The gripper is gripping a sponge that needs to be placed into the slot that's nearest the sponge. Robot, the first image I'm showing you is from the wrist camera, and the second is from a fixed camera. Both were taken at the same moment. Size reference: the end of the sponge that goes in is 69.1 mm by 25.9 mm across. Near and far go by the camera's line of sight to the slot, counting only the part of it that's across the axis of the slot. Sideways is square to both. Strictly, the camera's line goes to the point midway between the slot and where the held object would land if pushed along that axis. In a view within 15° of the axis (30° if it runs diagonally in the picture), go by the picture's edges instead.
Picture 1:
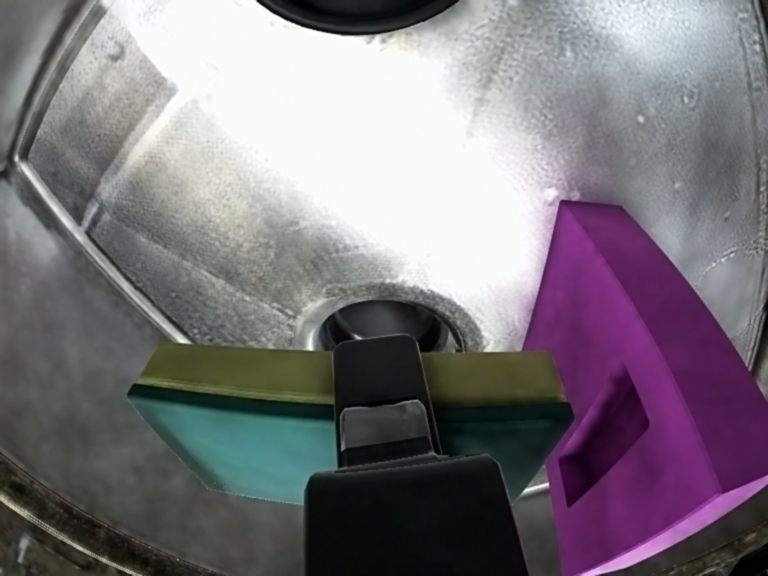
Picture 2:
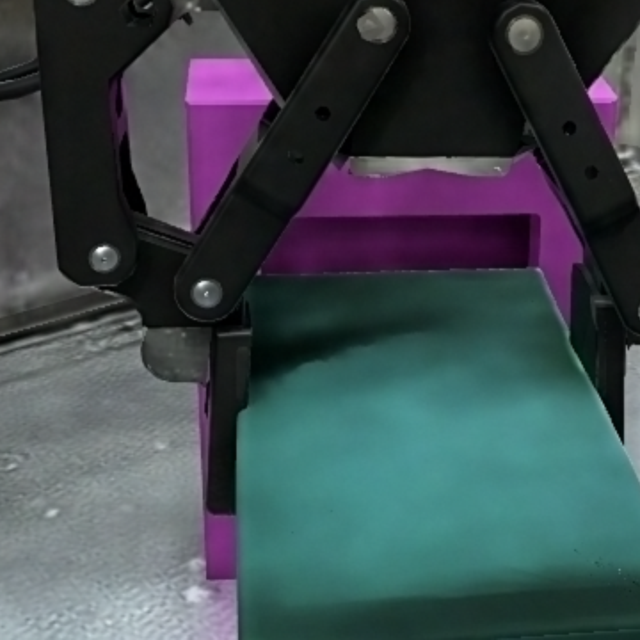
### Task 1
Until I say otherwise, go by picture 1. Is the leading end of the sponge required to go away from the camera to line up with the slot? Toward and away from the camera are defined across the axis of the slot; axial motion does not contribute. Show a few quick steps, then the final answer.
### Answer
Picture 1: leading end at (533, 441), slot at (593, 445)
Picture 2: leading end at (392, 318), slot at (402, 263)
Let g be the gap along the axis, d the offset away from picture 1's camera, and s the offset downward in picture 1
s ≈ -3.9 mm
In picture 1 it looks 20.8 mm out along the axis: 0.89 g + 0.46 d + 0.01 s = 20.8
In picture 2 it looks -5.2 mm across the axis (right is positive): 0.76 d + 0.65 s = -5.2
Solving: g = 25.2 mm, d = -3.5 mm
Answer: Yes
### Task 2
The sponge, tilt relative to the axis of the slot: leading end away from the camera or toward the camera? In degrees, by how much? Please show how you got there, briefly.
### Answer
If it were straight, the sponge would be seen about 72° from end-on
It's seen about 71° from end-on
Its back end leans 72 - 71 = 1° toward the camera, so its leading end points away from the camera
Answer: Away, 1 degree
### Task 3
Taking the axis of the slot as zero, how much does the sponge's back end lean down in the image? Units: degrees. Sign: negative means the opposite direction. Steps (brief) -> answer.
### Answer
Leading end at (533, 441)
50 mm back along its center line: (385, 445)
If it were straight, that would be at (385, 443)
The difference has a component of 1.4 px down in the image
At about 2.95 px/mm, that's 1.4 / 2.95 = 0.5 mm
Its back end leans asin(0.5 / 50) = 1° that way, so its leading end points up in the image
Answer: 1
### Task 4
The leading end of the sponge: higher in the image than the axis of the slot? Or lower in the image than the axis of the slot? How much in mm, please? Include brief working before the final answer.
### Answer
Leading end at (533, 441), slot at (593, 445)
Gap along the axis ≈ 25.3 mm
Pushed straight in, it lands at (597, 434)
Its miss has a component of 10.6 px up in the image
Scale that way ≈ 2.71 px/mm
Offset = 10.6 / 2.71 = 3.9 mm
Answer: Higher, 3.9 mm
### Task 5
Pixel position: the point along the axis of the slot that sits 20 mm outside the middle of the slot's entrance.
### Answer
(544, 451)
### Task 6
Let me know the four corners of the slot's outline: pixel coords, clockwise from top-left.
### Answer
(621, 355), (650, 424), (567, 510), (557, 457)
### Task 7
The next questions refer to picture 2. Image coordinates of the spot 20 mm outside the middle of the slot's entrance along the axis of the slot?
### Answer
(411, 300)
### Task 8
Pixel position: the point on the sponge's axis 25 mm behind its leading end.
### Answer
(403, 371)
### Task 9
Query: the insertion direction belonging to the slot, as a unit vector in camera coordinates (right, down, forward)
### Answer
[-0.19, -0.40, 0.90]
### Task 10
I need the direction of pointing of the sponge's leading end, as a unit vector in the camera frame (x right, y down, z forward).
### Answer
[-0.19, -0.38, 0.90]
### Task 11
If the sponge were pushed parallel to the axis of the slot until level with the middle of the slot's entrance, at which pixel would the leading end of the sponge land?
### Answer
(383, 271)
